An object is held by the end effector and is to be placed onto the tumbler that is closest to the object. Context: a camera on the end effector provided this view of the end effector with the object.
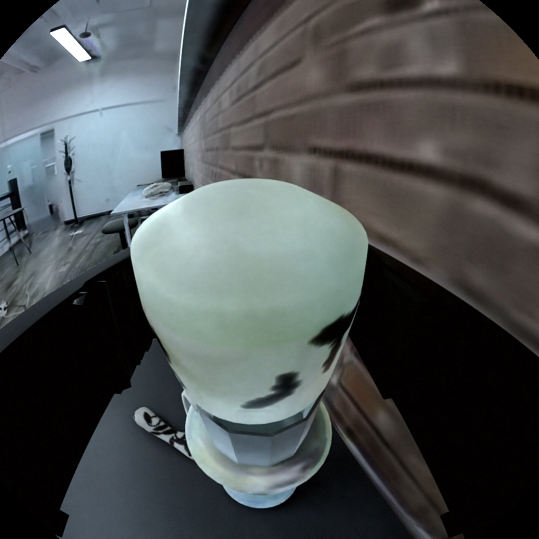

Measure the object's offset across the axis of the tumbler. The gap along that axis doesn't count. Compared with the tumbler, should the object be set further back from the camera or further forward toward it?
Further forward
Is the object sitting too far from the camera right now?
Yes
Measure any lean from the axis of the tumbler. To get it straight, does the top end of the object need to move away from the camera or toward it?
Away
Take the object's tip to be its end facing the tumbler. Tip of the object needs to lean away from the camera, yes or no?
No
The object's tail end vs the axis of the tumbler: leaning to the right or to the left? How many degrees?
left, 1.1 deg
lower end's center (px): [253, 346]
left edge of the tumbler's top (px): [190, 372]
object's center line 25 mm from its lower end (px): [251, 302]
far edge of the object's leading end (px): [253, 291]
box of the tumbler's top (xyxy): [189, 328, 324, 436]
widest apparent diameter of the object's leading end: 160 px
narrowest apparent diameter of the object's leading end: 132 px
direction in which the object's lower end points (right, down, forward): [-0.02, 0.80, 0.60]
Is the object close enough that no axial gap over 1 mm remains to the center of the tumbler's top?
no
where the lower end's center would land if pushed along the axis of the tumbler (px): [253, 364]
